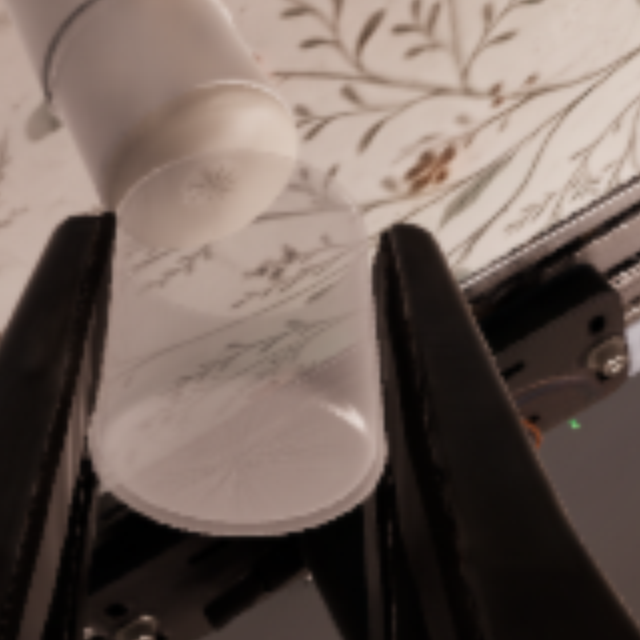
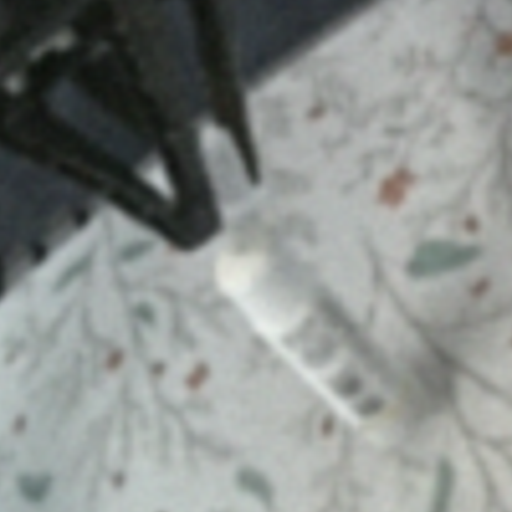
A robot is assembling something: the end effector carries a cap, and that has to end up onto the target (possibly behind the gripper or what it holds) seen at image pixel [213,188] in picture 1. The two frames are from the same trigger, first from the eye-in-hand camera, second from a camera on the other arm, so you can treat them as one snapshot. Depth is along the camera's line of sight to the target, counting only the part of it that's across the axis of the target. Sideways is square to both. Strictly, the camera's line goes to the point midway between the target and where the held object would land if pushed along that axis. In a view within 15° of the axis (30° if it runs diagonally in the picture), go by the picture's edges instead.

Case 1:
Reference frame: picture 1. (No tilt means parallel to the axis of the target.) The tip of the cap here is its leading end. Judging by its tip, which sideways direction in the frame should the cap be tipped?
Left
